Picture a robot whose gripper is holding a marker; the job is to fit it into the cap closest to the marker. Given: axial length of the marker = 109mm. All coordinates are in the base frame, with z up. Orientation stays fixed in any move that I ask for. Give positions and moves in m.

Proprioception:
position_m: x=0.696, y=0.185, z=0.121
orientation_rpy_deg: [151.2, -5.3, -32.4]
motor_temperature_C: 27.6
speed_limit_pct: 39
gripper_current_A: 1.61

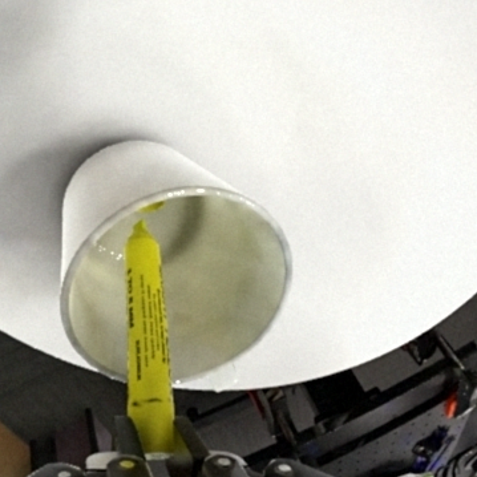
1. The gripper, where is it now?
x=0.696, y=0.185, z=0.121
